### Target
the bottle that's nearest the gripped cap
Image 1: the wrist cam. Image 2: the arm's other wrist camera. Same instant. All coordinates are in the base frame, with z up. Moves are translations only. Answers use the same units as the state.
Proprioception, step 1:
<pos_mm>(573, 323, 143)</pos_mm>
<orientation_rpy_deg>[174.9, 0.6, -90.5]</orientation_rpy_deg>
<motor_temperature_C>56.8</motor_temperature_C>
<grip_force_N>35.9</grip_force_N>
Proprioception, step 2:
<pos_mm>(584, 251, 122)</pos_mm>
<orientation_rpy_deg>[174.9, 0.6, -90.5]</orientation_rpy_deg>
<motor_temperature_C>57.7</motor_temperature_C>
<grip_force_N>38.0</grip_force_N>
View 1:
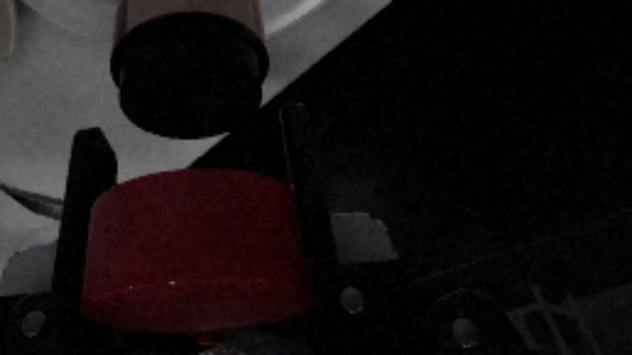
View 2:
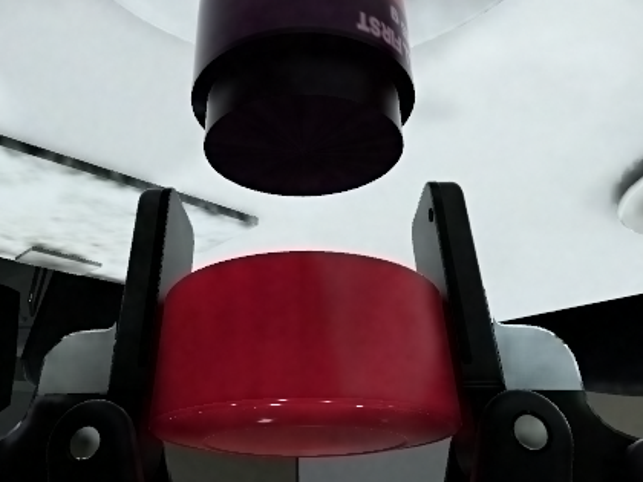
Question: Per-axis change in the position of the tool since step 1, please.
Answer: (11, -72, -21)
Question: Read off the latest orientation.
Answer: [174.9, 0.6, -90.5]
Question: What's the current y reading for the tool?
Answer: 251
